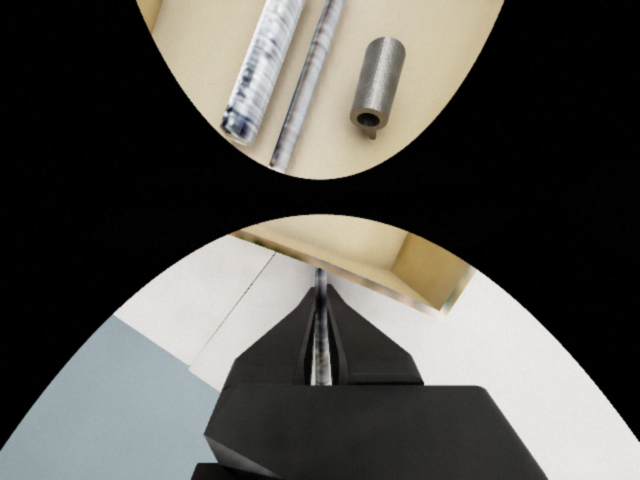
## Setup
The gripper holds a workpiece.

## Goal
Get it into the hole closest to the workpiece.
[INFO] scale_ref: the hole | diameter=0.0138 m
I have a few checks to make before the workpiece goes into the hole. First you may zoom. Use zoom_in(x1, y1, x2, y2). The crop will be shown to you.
zoom_in(210, 60, 540, 390)
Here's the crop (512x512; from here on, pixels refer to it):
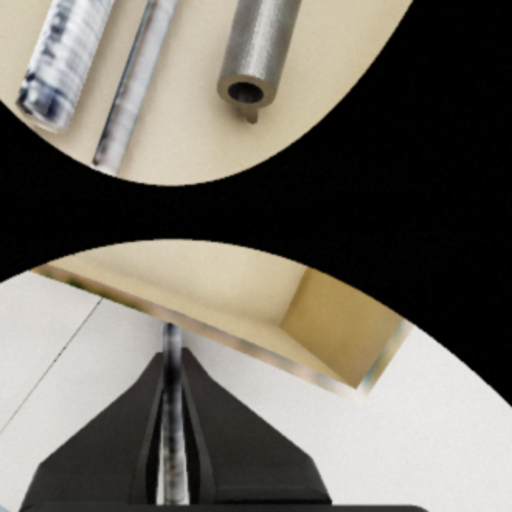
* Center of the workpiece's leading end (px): [171, 322]
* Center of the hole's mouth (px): [245, 93]
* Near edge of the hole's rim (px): [248, 82]
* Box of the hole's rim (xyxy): [227, 82, 263, 103]
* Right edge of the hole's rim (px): [263, 97]
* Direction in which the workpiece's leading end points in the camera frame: [-0.02, -1.00, -0.02]
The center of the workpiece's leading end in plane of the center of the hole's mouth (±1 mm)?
No
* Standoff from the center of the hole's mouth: 95.9 mm
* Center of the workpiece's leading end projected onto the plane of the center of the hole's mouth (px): [228, 99]
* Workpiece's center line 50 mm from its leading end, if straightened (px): [144, 426]
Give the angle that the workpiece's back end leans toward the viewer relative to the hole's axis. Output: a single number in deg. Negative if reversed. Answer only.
3
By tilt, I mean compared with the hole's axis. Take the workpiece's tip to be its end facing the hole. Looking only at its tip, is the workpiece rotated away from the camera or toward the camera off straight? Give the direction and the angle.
Away from the camera, 3°
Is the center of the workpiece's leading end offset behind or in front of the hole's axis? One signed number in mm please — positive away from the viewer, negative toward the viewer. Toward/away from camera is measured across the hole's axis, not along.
6.8
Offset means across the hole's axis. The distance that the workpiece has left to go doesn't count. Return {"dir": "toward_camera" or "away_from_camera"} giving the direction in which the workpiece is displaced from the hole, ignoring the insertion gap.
{"dir": "away_from_camera"}
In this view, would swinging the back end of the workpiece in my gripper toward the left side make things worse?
No
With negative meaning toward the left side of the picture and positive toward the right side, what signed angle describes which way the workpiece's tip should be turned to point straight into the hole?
+15°
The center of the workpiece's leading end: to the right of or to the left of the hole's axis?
Left
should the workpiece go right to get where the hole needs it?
yes
